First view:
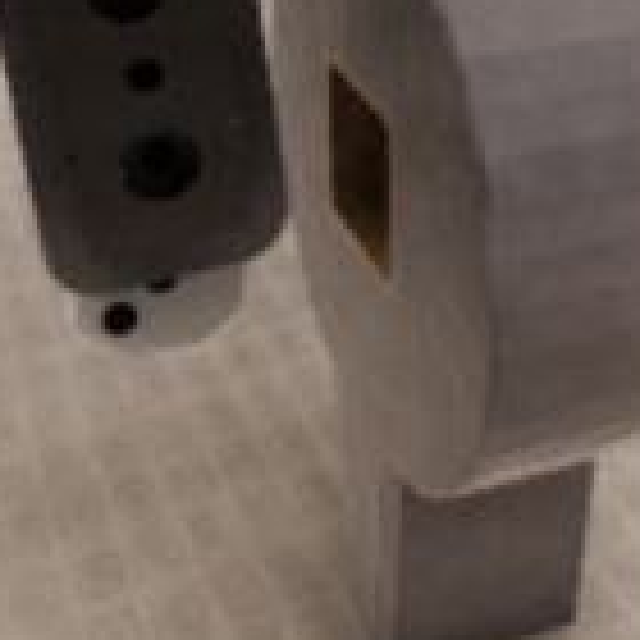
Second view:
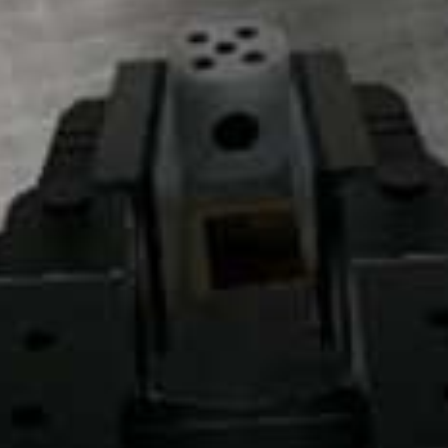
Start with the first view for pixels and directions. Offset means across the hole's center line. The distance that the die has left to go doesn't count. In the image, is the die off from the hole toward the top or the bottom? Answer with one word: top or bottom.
bottom

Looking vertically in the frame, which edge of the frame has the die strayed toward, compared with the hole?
The bottom edge

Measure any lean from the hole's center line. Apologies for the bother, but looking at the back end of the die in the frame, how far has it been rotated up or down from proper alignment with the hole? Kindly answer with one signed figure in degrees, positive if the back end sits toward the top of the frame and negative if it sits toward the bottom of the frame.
+5°
